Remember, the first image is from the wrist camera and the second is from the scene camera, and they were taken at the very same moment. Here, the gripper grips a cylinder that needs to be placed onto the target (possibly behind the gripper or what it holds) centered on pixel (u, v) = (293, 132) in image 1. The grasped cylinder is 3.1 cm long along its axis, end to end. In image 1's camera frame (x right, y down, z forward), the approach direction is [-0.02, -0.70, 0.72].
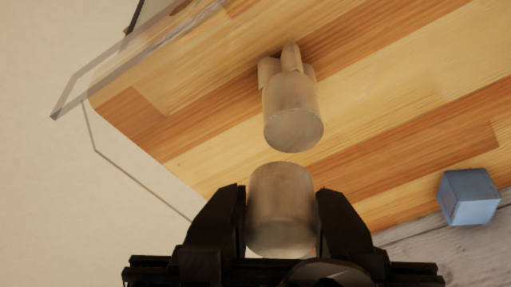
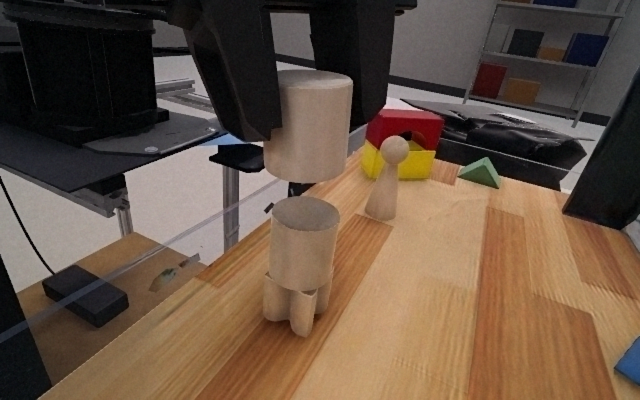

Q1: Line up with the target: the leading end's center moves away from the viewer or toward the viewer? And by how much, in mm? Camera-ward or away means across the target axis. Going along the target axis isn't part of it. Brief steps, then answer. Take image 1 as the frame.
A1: Image 1: leading end at (281, 182), target at (293, 132)
Image 2: leading end at (305, 166), target at (306, 212)
Let g be the gap along the axis, d the offset away from image 1's camera, and s the offset to the right in image 1
s ≈ -8.0 mm
In image 1 it looks 21.3 mm out along the axis: 0.68 g + 0.73 d + 0.02 s = 21.3
In image 2 it looks 16.2 mm out along the axis: 0.86 g - 0.4 d + 0.32 s = 16.2
Solving: g = 24.8 mm, d = 6.3 mm
So: 6.3 mm toward

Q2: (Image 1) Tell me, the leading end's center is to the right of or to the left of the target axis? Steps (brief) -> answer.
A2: Leading end at (281, 182), target at (293, 132)
Gap along the axis ≈ 24.7 mm
Pushed straight on, it lands at (278, 143)
Its miss has a component of 16.8 px to the left
Scale that way ≈ 2.09 px/mm
Offset = 16.8 / 2.09 = 8.0 mm
So: Left

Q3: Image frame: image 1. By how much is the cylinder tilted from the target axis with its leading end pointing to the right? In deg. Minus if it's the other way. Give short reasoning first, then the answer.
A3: Leading end at (281, 182)
30 mm back along its center line: (280, 240)
If it were straight, that would be at (286, 241)
The difference has a component of 5.6 px to the left
At about 2.57 px/mm, that's 5.6 / 2.57 = 2.2 mm
Its back end leans asin(2.2 / 30) = 4° that way, so its leading end points to the right
So: +4
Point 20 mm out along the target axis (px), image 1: (297, 163)
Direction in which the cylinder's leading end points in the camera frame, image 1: [0.06, -0.68, 0.73]
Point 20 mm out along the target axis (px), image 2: (311, 168)
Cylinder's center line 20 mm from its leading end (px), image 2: (306, 110)
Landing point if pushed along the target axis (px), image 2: (299, 224)

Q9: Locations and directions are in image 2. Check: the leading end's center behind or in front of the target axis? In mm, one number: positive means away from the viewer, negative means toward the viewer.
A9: -10.0

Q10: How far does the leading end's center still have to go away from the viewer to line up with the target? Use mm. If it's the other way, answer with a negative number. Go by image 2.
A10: +10.0
